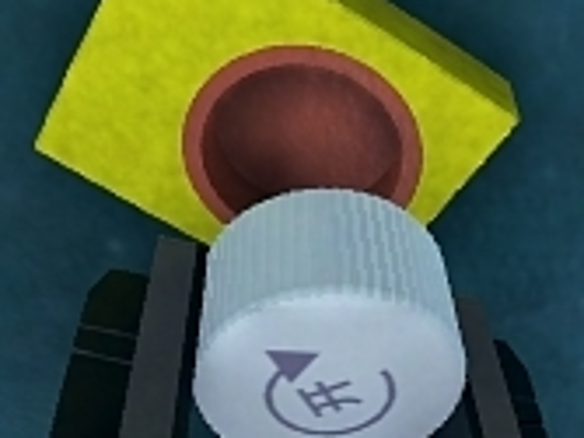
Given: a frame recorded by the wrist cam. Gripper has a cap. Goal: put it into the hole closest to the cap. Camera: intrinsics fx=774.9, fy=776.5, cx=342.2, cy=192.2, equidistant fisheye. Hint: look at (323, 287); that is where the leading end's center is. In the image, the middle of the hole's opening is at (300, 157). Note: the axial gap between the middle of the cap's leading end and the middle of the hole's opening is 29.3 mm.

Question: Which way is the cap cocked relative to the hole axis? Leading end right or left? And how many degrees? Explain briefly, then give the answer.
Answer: Leading end at (323, 287)
10 mm back along its center line: (326, 342)
If it were straight, that would be at (315, 340)
The difference has a component of 11.0 px right
At about 8.32 px/mm, that's 11.0 / 8.32 = 1.3 mm
Its back end leans asin(1.3 / 10) = 7° that way, so its leading end points left
=> 7° left
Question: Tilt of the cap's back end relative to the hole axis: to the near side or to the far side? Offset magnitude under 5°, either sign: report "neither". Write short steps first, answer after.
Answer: If it were straight, the cap would be seen about 41° from end-on
It's seen about 42° from end-on
Its back end leans 42 - 41 = 1° to the far side, so its leading end points to the near side
=> neither
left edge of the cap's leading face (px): (200, 275)
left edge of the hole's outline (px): (200, 140)
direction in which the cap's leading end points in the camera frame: [-0.06, -0.57, 0.82]
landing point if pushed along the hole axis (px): (339, 168)
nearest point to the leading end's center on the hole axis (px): (275, 274)
